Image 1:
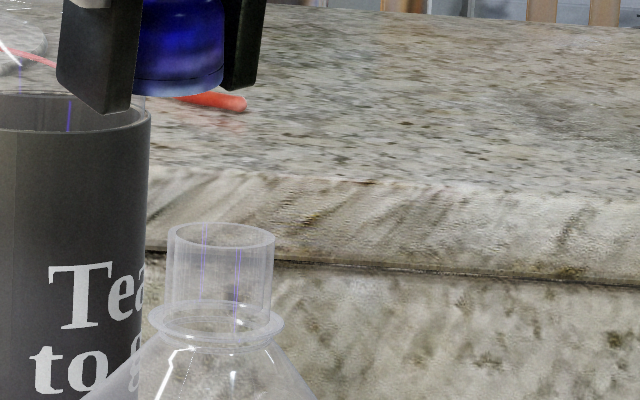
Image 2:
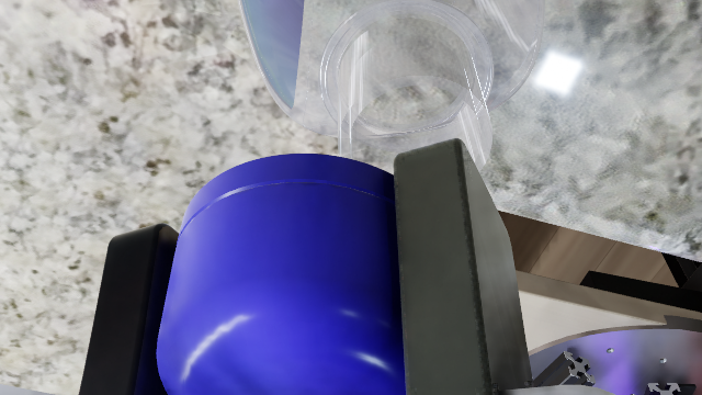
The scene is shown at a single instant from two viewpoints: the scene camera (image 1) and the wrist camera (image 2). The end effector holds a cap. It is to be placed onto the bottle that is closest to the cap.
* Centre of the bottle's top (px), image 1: (221, 234)
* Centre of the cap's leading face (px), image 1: (157, 75)
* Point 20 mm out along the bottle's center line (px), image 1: (226, 151)
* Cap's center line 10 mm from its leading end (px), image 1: (159, 34)
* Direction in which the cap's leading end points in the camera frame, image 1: [-0.07, 0.93, 0.37]
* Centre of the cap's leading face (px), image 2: (313, 246)
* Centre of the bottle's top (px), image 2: (415, 143)
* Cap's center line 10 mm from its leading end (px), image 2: (307, 318)
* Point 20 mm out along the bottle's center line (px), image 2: (425, 223)
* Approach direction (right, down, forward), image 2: [-0.01, -0.62, 0.78]
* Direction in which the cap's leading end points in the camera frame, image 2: [0.03, -0.73, 0.69]
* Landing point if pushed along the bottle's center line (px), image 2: (321, 91)
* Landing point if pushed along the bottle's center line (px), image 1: (150, 224)

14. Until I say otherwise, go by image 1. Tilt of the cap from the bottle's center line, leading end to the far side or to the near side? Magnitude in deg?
9° to the far side

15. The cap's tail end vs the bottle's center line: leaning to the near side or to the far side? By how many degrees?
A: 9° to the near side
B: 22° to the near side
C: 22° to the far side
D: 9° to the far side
A

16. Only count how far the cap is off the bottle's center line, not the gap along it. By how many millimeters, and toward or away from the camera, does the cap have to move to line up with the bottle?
6.2 mm toward the camera.

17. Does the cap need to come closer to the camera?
Yes.

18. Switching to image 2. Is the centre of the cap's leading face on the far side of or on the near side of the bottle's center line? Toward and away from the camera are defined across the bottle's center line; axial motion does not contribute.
Near side

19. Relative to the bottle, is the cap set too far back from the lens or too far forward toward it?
Too far forward toward the lens, 10.7 mm.
